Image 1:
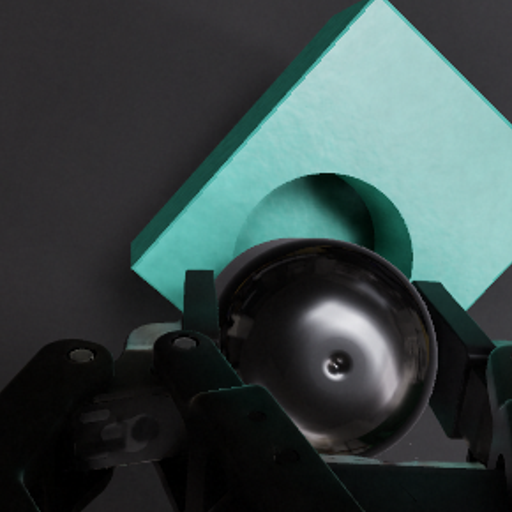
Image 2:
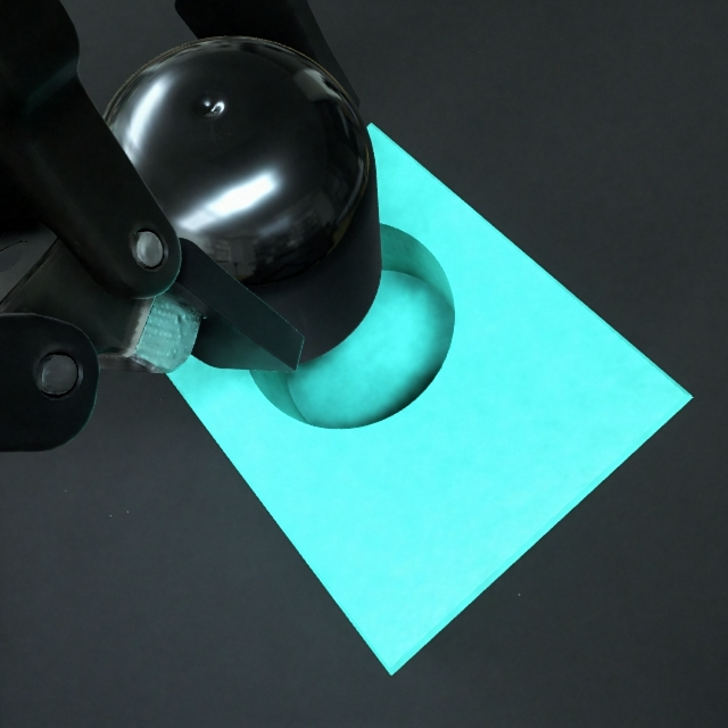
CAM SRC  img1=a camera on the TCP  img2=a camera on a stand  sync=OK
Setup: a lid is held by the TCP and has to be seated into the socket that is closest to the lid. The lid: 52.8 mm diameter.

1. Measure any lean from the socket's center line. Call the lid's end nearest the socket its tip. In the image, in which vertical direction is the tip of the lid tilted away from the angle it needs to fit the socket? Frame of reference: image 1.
Down

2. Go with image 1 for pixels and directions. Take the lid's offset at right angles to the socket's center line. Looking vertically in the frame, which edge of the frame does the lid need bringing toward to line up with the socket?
The top edge

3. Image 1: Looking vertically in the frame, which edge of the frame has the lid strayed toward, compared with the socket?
The bottom edge

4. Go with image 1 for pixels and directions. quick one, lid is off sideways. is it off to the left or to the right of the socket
to the left

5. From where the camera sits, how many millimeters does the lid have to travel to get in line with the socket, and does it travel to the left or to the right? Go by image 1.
10.2 mm, to the right

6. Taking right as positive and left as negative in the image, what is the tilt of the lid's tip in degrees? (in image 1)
4.4°

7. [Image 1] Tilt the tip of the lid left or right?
Left
